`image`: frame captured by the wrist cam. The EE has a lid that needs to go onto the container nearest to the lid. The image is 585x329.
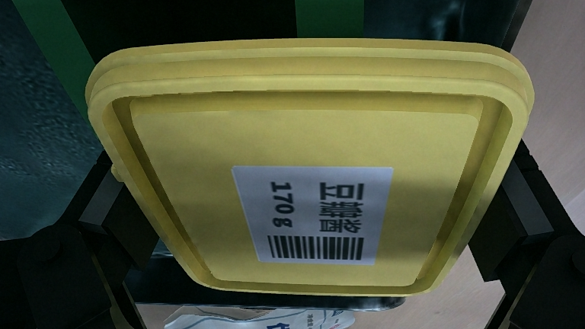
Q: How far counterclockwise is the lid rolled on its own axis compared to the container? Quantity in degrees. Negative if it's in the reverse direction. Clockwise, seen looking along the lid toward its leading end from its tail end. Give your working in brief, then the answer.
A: Across its leading end, its midline runs from (135, 195) to (480, 200)
Matched to the container, that would run from (134, 192) to (478, 202)
So it's rolled about 1° counterclockwise
=> 1
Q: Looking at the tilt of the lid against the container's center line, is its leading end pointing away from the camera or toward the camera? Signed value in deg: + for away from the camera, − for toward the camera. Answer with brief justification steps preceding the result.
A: If it were straight, the lid would be seen about 58° from end-on
It's seen about 58° from end-on
Its tail end leans 58 - 58 = 0°
=> 0
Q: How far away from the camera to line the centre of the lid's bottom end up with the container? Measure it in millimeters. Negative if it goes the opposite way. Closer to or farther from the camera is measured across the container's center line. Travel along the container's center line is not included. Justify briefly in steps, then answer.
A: Leading end at (302, 197), container at (214, 104)
Gap along the axis ≈ 20.2 mm
Pushed straight on, it lands at (304, 129)
Its miss has a component of 13.2 px away from the camera
Scale that way ≈ 2.76 px/mm
Offset = 13.2 / 2.76 = 4.8 mm
=> -4.8
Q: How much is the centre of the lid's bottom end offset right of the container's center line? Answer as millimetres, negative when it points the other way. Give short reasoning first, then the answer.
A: Leading end at (302, 197), container at (214, 104)
Gap along the axis ≈ 20.2 mm
Pushed straight on, it lands at (304, 129)
Its miss has a component of 92.9 px right
Scale that way ≈ 4.11 px/mm
Offset = 92.9 / 4.11 = 22.6 mm
=> 22.6
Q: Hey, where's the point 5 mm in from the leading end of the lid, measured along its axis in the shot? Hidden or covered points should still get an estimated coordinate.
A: (301, 217)
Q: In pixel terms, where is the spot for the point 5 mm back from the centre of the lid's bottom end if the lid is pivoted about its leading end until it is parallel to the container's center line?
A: (301, 217)
